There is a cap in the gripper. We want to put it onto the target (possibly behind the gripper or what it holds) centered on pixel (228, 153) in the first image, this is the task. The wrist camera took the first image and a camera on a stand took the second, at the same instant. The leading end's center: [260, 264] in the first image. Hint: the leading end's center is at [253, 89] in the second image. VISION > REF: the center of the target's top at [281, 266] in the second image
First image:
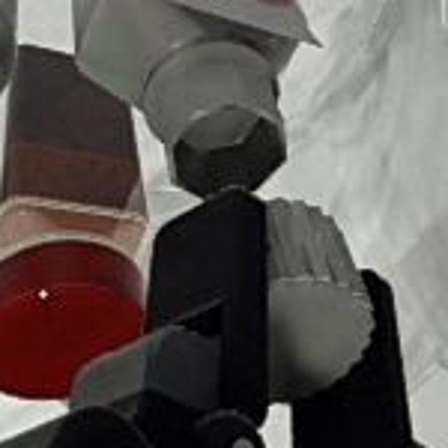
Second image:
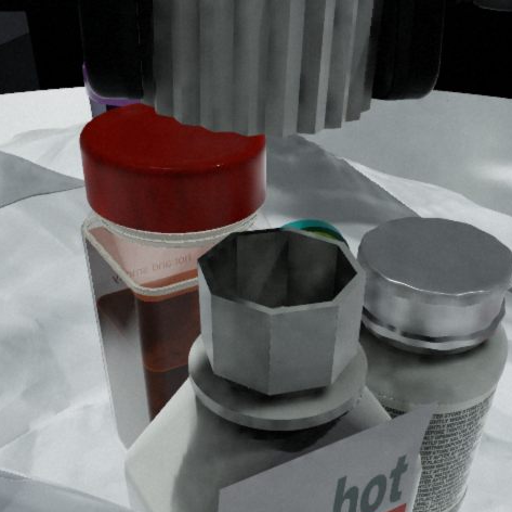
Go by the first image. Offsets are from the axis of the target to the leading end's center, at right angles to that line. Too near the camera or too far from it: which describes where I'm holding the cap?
Too far from it.
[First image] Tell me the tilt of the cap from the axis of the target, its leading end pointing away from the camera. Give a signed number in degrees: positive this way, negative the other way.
1.7
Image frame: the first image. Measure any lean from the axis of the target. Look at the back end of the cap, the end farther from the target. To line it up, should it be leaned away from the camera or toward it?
Away
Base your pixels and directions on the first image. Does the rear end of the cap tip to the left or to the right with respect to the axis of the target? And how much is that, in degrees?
left, 0.2°
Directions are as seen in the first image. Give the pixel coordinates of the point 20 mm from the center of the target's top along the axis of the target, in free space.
[248, 220]
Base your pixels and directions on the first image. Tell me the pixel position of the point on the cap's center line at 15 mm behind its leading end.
[279, 329]
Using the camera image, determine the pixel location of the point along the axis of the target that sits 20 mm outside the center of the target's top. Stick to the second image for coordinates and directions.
[286, 144]
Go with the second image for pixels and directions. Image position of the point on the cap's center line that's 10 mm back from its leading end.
[256, 9]
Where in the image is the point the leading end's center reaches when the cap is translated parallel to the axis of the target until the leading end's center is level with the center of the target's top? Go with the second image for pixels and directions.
[252, 259]
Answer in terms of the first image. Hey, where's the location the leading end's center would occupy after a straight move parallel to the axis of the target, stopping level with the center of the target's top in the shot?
[232, 171]
